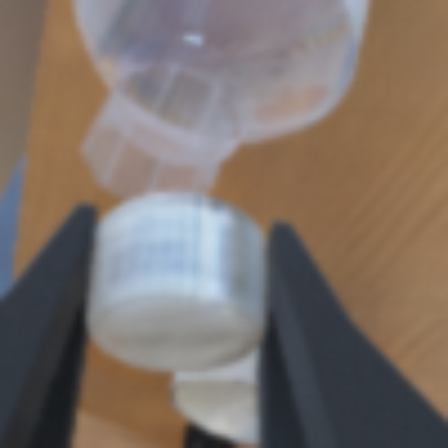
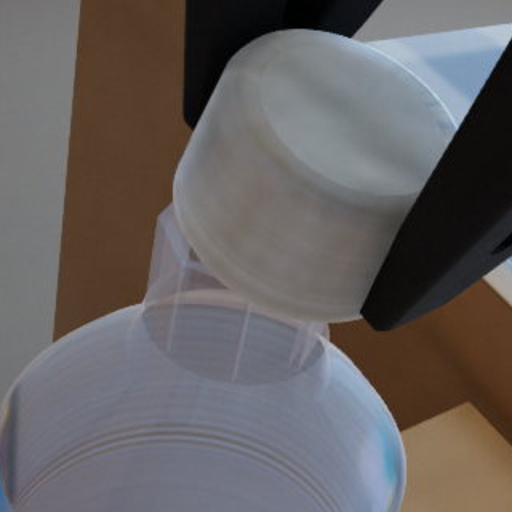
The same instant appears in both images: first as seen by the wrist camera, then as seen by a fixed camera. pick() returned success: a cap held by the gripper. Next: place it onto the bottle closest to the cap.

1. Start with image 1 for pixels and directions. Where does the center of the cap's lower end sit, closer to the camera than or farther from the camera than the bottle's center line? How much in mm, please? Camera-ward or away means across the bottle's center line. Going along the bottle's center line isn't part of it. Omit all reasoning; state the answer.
Farther, 3 mm
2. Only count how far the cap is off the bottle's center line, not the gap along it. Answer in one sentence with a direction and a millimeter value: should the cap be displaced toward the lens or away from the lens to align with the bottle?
It should be displaced 3 mm toward the lens.
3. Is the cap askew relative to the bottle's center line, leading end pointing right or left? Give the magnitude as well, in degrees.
Left, 15°
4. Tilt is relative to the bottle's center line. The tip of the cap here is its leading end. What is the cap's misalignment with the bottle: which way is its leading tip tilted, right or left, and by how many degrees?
Left, 15 degrees
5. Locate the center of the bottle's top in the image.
[145, 169]
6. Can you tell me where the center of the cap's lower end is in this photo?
[179, 237]
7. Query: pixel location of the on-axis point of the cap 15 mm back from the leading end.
[176, 314]
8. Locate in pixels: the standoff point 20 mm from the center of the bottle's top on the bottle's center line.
[106, 261]
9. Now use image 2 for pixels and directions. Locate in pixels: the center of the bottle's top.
[254, 232]
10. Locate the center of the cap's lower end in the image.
[290, 230]
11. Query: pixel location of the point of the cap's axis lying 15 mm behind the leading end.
[340, 145]
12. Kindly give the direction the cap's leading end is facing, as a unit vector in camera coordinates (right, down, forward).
[-0.46, 0.57, 0.68]
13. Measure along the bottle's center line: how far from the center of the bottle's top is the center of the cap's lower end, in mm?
9 mm
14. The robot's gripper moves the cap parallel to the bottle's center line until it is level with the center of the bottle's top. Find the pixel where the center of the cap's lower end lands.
[277, 284]
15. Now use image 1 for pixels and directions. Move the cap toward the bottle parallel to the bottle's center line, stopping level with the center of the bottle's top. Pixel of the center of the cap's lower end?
[193, 200]
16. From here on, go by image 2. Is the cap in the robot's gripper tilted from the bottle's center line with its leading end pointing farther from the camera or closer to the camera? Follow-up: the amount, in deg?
Farther, 9°
